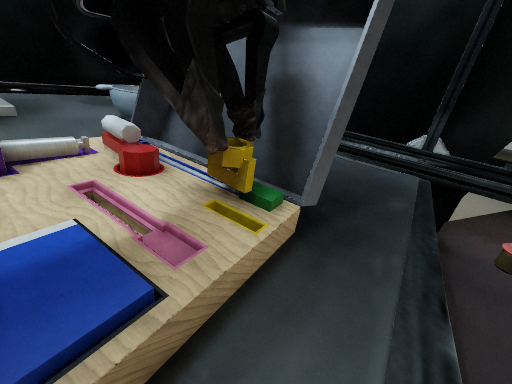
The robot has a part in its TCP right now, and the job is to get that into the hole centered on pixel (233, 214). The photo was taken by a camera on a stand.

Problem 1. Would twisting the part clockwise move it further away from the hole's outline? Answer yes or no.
Yes
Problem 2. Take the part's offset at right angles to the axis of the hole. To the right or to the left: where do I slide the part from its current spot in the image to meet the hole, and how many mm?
To the right, 5.9 mm
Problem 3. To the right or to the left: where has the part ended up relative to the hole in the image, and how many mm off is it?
To the left, 5.9 mm
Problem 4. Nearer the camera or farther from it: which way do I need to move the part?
Nearer the camera.
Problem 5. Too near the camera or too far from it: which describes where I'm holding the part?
Too far from it.
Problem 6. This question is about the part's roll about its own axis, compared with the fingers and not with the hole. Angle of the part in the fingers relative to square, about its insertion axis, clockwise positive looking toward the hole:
+6°
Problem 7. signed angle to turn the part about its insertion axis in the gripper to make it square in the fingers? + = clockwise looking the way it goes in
-6°
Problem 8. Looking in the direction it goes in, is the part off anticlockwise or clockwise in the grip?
clockwise
